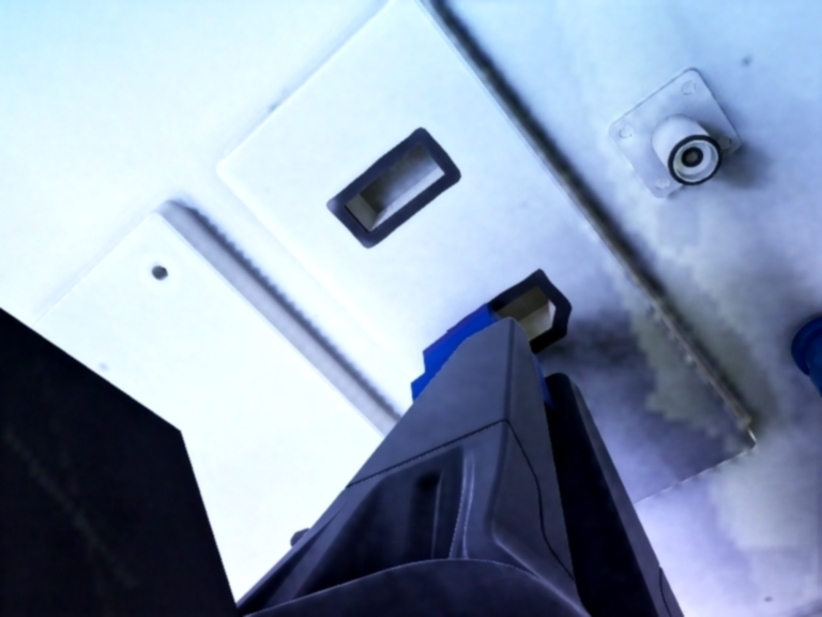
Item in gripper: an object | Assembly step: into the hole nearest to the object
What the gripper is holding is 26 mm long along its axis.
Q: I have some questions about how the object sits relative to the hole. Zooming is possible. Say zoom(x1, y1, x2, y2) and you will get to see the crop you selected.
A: zoom(360, 190, 620, 450)
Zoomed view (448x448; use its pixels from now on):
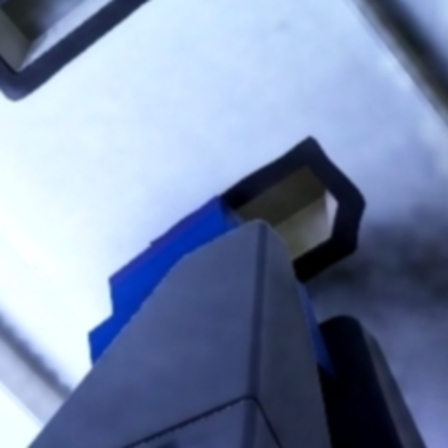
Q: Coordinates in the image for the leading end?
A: (183, 257)
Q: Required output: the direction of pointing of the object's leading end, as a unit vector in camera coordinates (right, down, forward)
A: [-0.06, -0.54, 0.84]
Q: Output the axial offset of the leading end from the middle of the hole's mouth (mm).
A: 3.1 mm
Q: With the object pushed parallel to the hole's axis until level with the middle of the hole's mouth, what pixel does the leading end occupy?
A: (184, 243)
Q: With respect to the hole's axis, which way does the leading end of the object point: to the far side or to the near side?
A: near side
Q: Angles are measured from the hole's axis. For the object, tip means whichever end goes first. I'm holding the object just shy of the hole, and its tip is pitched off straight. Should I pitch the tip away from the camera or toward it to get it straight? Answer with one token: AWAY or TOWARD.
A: AWAY
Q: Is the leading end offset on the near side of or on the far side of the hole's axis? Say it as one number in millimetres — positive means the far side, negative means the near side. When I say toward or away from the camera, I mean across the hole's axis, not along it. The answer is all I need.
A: +1.4
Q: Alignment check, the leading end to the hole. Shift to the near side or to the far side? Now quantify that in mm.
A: near side, 1.4 mm
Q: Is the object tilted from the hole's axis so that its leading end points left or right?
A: left
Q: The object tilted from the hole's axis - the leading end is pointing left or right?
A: left
